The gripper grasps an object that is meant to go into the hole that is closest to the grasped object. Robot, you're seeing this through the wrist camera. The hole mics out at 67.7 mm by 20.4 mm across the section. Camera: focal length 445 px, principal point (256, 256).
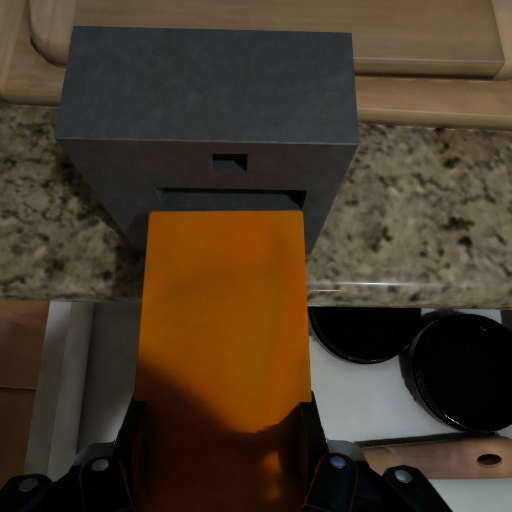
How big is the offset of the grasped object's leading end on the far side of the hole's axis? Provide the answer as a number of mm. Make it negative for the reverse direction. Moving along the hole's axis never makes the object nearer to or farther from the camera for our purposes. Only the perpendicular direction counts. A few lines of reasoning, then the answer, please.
Leading end at (227, 217), hole at (231, 198)
Gap along the axis ≈ 10.8 mm
Pushed straight in, it lands at (228, 195)
Its miss has a component of 3.5 px toward the camera
Scale that way ≈ 0.96 px/mm
Offset = 3.5 / 0.96 = 3.6 mm
Answer: -3.6
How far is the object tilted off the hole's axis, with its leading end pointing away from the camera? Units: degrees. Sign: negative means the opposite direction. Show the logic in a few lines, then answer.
If it were straight, the object would be seen about 67° from end-on
It's seen about 68° from end-on
Its tail end leans 68 - 67 = 1° away from the camera, so its leading end points toward the camera
Answer: -1
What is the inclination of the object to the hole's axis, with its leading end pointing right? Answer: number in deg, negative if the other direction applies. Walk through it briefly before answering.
Leading end at (227, 217)
50 mm back along its center line: (226, 330)
If it were straight, that would be at (223, 329)
The difference has a component of 2.7 px right
At about 2.43 px/mm, that's 2.7 / 2.43 = 1.1 mm
Its tail end leans asin(1.1 / 50) = 1° that way, so its leading end points left
Answer: -1
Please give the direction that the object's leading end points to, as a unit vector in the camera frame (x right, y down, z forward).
[-0.01, -0.96, 0.29]
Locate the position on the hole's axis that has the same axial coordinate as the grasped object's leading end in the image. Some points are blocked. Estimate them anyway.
(230, 220)
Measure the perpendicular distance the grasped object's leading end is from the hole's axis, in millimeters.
4.0 mm
